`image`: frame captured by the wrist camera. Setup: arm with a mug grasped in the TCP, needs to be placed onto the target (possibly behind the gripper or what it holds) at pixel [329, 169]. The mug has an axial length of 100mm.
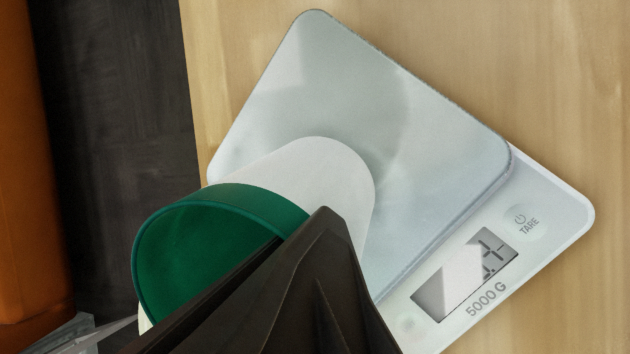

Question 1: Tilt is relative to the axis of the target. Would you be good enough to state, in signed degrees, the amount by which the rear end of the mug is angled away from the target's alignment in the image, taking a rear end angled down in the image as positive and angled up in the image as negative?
+14°

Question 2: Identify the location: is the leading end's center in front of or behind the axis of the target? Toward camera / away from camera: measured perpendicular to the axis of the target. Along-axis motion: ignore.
behind

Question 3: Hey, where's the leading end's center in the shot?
(319, 189)

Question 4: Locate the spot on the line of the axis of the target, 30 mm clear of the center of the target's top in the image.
(310, 174)

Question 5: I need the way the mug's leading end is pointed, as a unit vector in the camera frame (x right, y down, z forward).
[0.31, -0.34, 0.89]

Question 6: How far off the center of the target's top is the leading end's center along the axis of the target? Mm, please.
14.3 mm

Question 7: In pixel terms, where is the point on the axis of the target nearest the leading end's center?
(320, 172)

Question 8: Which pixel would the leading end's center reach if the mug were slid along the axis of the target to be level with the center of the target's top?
(328, 186)

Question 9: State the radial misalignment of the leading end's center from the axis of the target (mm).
10.5
